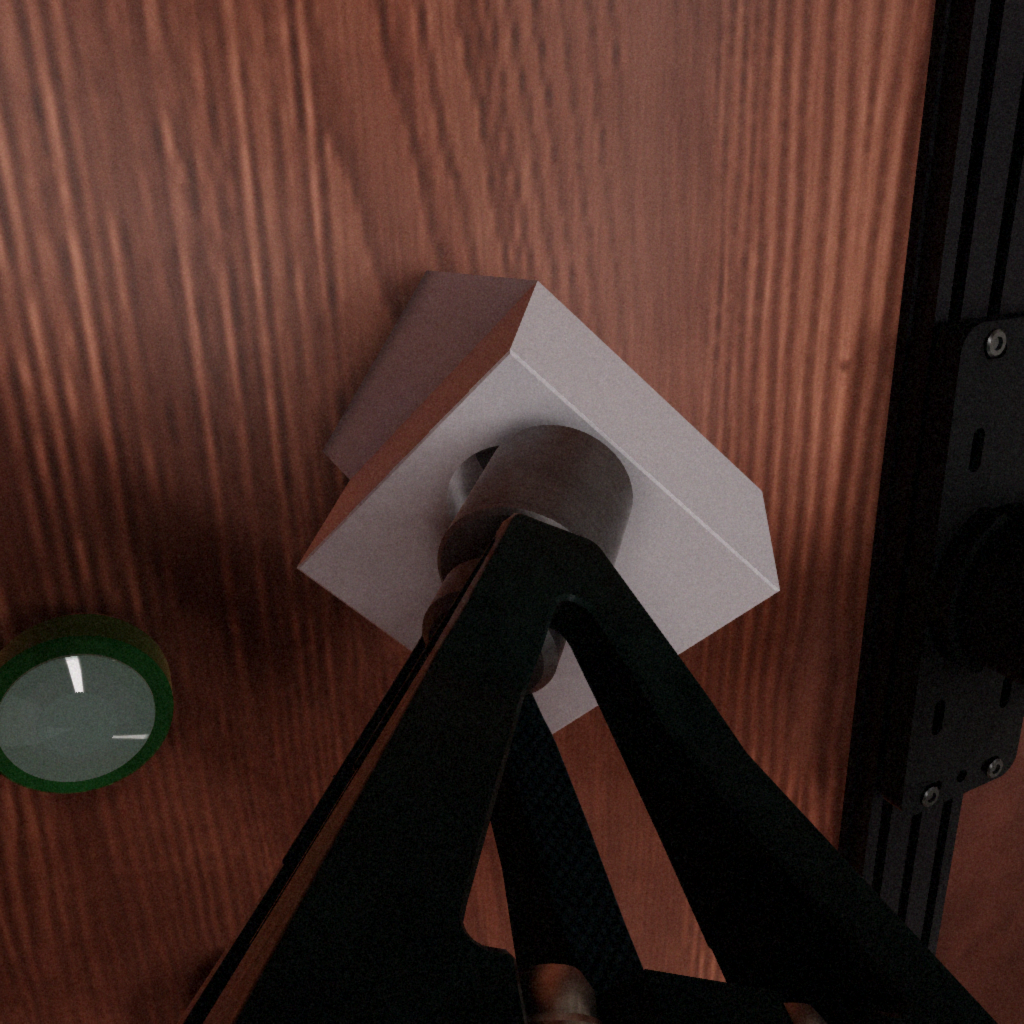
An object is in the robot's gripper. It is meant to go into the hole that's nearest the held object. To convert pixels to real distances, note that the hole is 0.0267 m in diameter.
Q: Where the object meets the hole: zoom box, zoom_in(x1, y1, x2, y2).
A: zoom_in(330, 210, 800, 680)
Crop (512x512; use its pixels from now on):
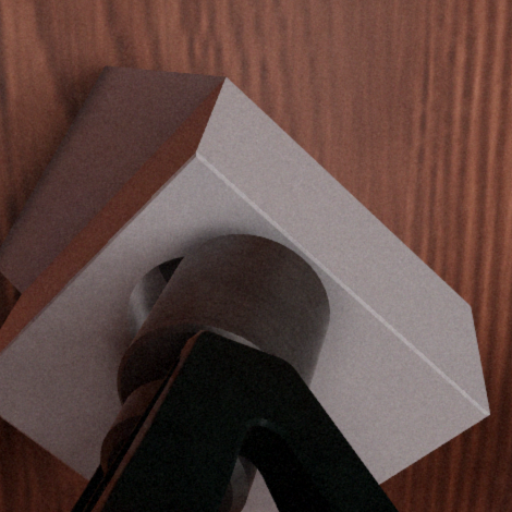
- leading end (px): (250, 303)
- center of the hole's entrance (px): (204, 324)
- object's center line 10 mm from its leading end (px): (234, 339)
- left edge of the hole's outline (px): (127, 306)
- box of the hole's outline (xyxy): [127, 255, 283, 388]
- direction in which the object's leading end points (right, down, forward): [0.28, -0.55, 0.78]
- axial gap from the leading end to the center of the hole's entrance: 6 mm
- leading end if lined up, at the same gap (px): (199, 344)
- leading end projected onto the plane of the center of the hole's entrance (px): (253, 284)
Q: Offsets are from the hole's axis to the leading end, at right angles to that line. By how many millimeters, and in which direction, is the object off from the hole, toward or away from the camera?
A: 10 mm toward the camera
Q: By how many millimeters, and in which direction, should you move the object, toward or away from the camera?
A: 10 mm away from the camera
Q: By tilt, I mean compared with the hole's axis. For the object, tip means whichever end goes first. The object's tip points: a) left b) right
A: b
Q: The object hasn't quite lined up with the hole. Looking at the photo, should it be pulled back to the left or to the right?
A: It should be pulled back to the left.
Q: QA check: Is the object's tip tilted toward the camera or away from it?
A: The tip is tilted 2° toward the camera.
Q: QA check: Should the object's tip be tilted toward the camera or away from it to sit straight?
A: The tip should be tilted 2° away from the camera.
